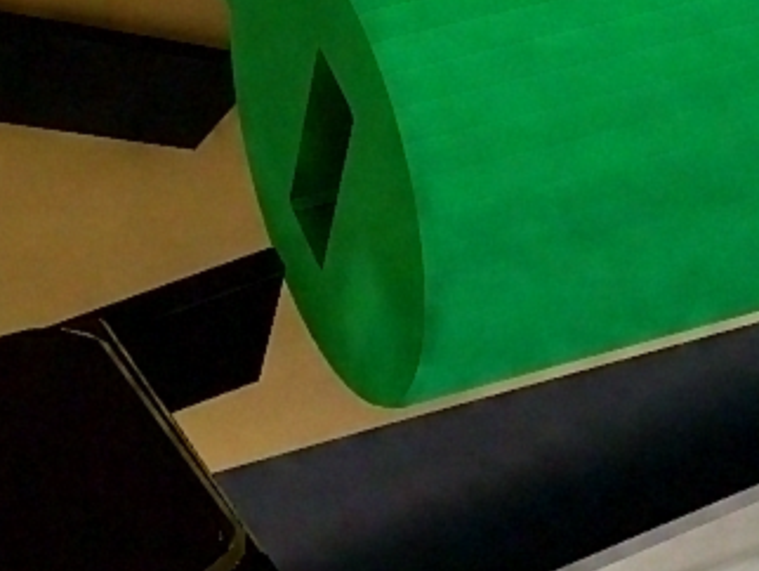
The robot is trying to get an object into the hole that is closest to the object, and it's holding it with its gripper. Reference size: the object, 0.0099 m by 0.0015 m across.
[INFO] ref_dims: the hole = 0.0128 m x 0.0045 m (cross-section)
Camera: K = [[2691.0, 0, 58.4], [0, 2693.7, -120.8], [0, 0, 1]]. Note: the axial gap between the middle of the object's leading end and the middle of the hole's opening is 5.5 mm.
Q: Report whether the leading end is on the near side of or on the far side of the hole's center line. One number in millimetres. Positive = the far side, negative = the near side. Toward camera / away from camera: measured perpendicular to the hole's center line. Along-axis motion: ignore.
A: -3
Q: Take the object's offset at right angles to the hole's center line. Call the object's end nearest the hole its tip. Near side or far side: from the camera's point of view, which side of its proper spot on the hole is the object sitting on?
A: Near side
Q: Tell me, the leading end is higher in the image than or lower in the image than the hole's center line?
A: lower
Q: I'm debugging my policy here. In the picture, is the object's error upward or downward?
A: Downward
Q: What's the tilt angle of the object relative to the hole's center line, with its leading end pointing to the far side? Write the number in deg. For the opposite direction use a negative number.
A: 3
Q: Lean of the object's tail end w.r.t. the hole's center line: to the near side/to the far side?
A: near side
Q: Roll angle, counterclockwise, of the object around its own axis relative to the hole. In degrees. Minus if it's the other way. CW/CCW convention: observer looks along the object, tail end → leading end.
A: -2
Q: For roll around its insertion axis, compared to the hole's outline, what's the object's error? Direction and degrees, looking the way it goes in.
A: Clockwise 2°
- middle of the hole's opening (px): (320, 161)
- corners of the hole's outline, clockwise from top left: (318, 44), (354, 116), (321, 272), (289, 202)
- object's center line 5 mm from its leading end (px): (170, 349)
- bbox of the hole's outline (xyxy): [289, 44, 354, 272]
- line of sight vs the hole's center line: 72°
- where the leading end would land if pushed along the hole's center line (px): (375, 286)
